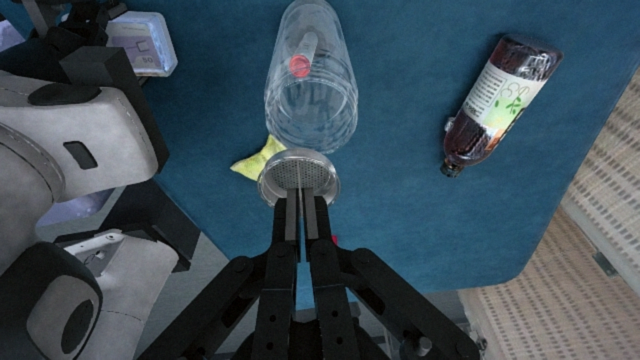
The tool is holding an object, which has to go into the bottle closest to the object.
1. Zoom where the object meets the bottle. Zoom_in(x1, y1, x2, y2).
zoom_in(220, 40, 410, 230)
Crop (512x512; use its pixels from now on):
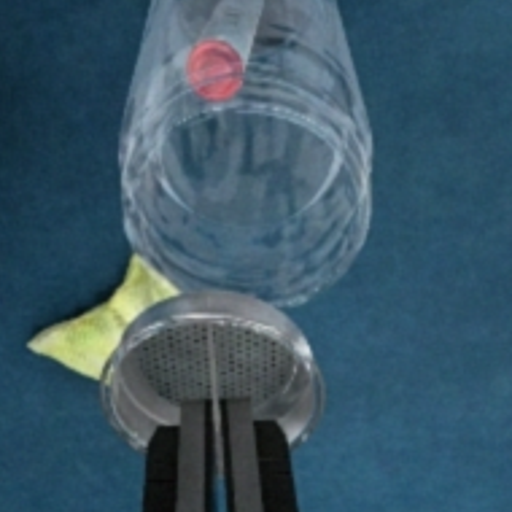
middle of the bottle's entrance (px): (247, 221)
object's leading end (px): (215, 361)
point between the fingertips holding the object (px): (218, 448)
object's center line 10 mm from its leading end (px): (213, 391)
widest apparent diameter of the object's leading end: 184 px
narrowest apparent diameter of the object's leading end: 135 px
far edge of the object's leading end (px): (215, 424)
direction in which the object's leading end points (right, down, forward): [-0.02, -0.69, 0.72]
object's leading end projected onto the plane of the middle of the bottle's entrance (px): (217, 302)
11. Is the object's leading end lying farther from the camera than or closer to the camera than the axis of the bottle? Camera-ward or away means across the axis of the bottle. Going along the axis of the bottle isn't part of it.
farther
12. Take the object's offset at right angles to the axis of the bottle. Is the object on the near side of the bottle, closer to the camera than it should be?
No
